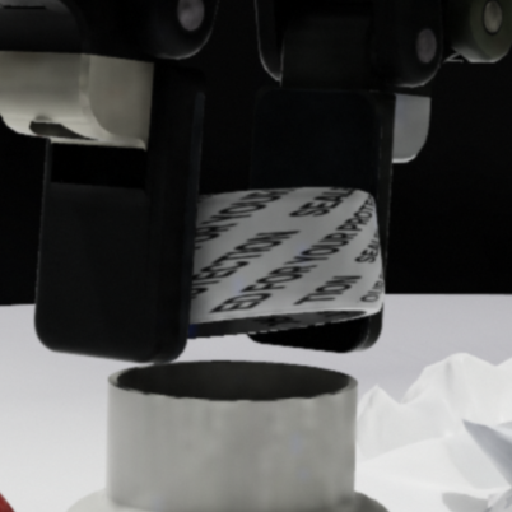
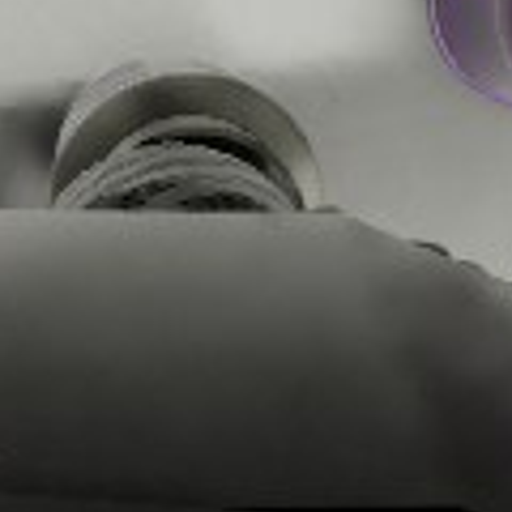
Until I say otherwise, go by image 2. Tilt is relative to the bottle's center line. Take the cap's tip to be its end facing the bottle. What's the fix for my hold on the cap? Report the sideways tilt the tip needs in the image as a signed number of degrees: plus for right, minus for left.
-3°

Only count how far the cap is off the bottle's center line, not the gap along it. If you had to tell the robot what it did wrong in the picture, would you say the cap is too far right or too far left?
I'd say it's too far left.

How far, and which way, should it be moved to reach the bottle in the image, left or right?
4 mm right

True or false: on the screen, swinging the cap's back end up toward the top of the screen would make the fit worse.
False

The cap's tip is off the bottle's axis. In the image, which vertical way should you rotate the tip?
Down

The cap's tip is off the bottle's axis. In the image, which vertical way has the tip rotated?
Up

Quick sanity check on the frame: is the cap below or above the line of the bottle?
Below
